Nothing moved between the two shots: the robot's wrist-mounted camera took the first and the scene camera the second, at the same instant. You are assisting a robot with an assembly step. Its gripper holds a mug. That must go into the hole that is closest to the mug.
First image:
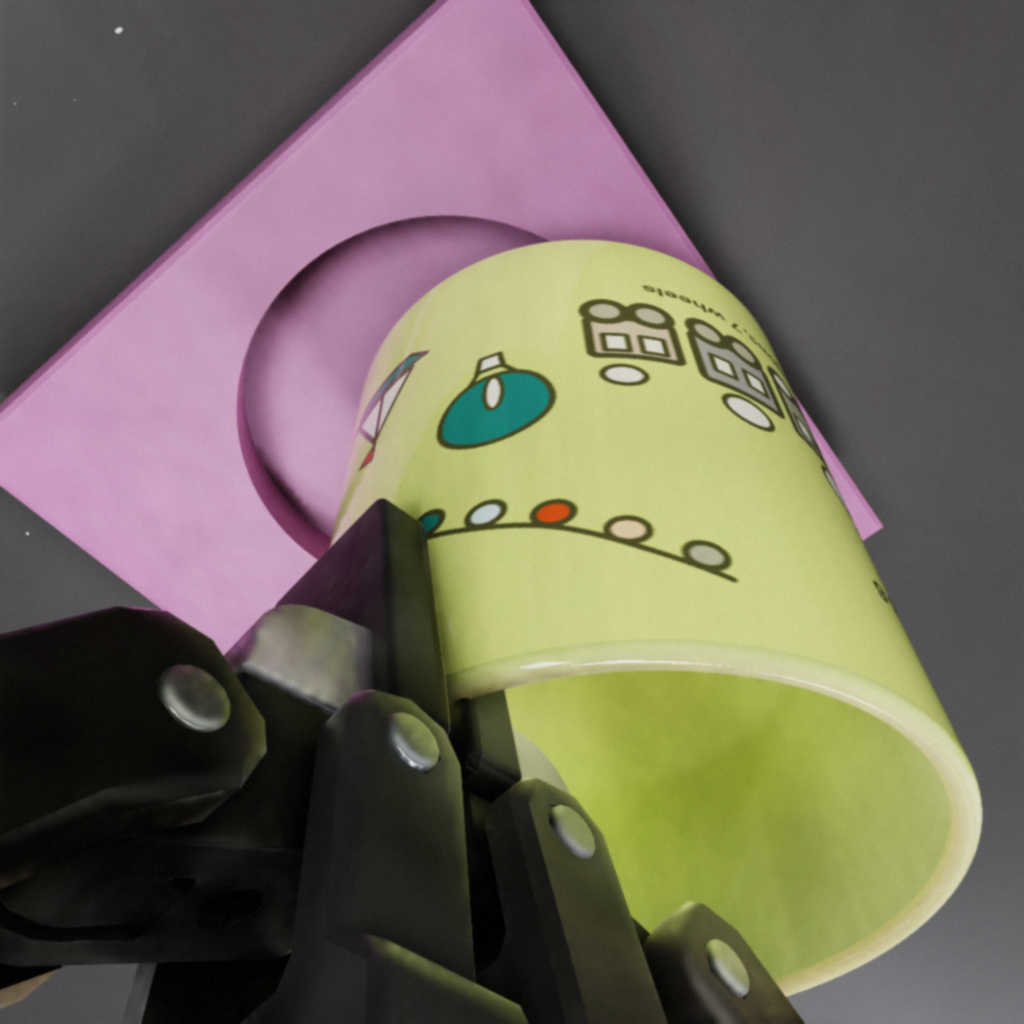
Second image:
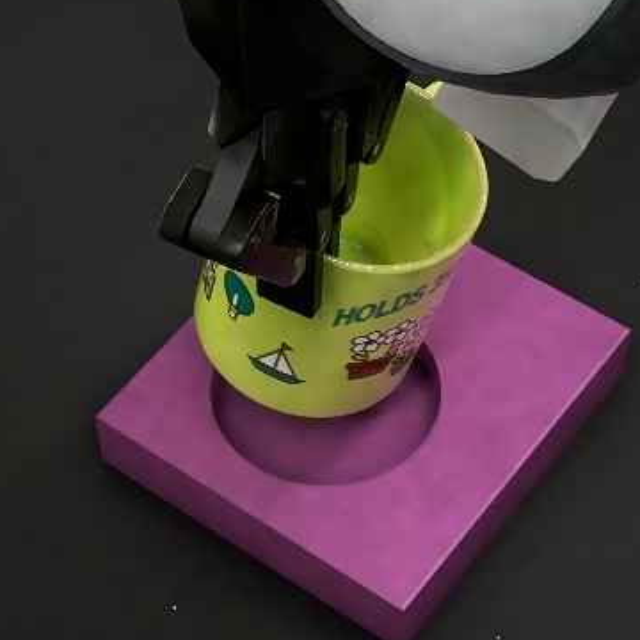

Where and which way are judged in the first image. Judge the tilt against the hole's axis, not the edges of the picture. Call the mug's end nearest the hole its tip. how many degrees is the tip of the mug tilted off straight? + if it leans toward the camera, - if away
+8.8°

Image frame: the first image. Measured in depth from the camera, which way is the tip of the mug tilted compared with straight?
Toward the camera

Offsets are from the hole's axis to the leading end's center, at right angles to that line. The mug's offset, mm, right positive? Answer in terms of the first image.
23.2 mm

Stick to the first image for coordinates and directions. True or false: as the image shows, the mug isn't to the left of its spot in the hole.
True

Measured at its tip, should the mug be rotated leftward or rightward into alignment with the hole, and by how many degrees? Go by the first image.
Leftward, 9.4°

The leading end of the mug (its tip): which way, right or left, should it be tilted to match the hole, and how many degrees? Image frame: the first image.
Left, 9.4°

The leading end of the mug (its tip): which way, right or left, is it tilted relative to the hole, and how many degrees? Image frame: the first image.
Right, 9.4°
